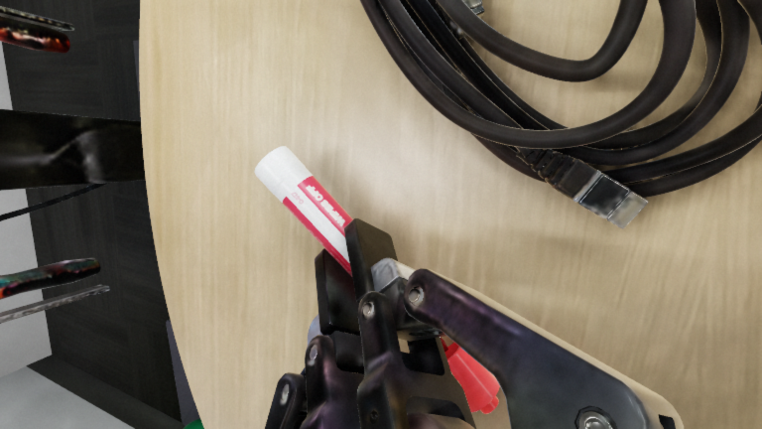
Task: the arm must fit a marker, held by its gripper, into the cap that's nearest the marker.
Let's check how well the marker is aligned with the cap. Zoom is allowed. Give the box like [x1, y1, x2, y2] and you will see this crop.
[410, 320, 510, 420]
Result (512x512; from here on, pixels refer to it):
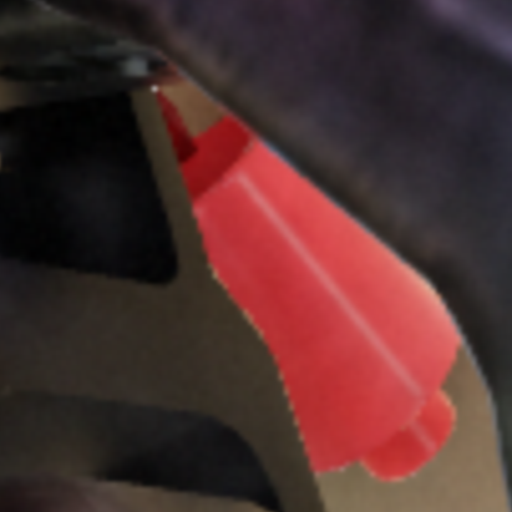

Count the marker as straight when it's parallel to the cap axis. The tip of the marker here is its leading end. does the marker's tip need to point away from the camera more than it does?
no

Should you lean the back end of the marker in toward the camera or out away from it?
away

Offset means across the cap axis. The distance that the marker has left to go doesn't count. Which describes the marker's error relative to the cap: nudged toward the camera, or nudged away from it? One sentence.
It's nudged toward the camera.

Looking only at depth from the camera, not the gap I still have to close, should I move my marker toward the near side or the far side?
Toward the far side.
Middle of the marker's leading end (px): [186, 153]
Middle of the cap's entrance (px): [197, 168]
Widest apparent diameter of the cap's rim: 161 px
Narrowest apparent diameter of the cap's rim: 45 px
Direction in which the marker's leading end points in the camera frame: [0.68, 0.73, 0.02]
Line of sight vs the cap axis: 75°
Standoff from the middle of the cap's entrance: 2 mm
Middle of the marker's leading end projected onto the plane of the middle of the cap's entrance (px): [203, 174]
